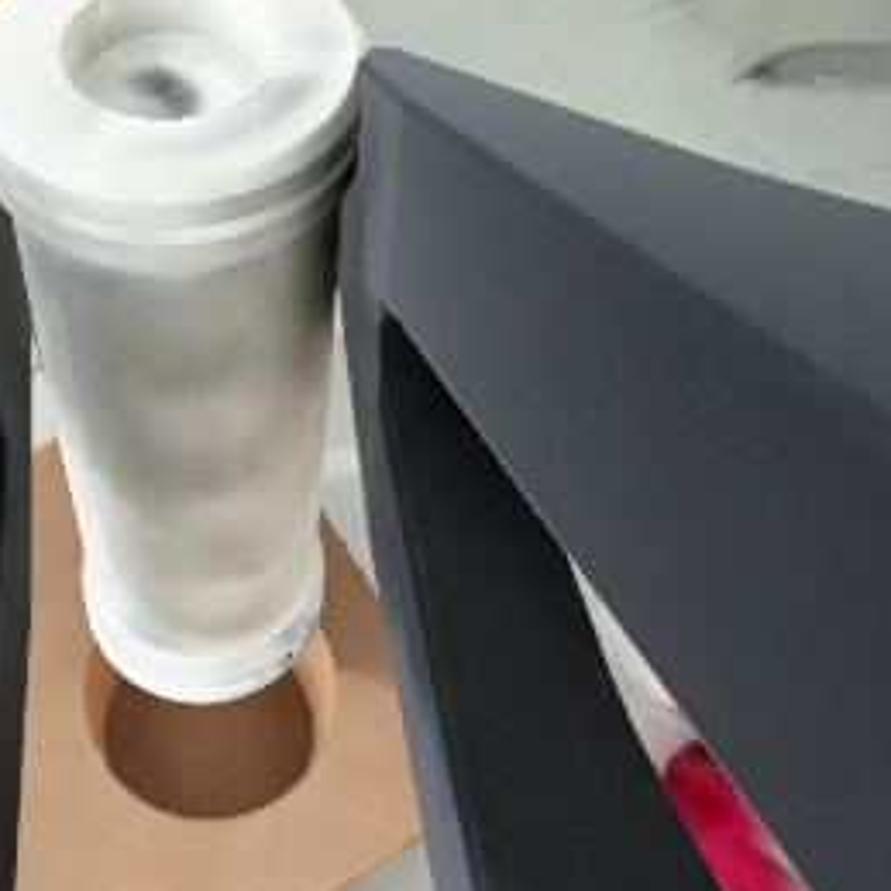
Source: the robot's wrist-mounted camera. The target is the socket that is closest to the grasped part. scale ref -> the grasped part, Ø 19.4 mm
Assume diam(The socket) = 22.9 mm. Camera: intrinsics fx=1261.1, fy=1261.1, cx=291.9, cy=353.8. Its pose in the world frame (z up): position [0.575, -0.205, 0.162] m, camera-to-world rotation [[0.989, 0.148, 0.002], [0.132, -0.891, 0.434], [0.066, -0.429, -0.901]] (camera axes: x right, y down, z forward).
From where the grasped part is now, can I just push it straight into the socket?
No. Swing the grasped part's rear end 2 deg right and 12 deg down in the image, pivoting on its lower end. Shift the grasped part 5 mm down in the image. Then guide it straight in.
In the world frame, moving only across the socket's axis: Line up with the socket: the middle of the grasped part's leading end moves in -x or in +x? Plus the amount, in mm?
1 mm +x
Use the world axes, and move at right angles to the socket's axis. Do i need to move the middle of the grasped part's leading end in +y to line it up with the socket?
no
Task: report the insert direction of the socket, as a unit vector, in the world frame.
[0.00, 0.00, -1.00]
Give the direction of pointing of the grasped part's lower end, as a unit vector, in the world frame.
[0.07, -0.20, -0.98]
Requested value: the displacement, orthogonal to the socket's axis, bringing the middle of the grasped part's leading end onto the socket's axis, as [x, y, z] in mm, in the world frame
[1.4, -5.0, 0.0]
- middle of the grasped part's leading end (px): (205, 594)
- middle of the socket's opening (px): (211, 686)
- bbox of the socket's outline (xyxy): [84, 564, 336, 820]
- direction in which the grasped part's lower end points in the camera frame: [-0.02, 0.61, 0.79]
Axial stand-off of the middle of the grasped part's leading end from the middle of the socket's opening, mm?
Hard to tell when looking along the axis: roughly 7 to 20 mm. A side view would help.
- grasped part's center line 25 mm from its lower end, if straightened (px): (207, 496)
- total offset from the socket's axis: 5 mm
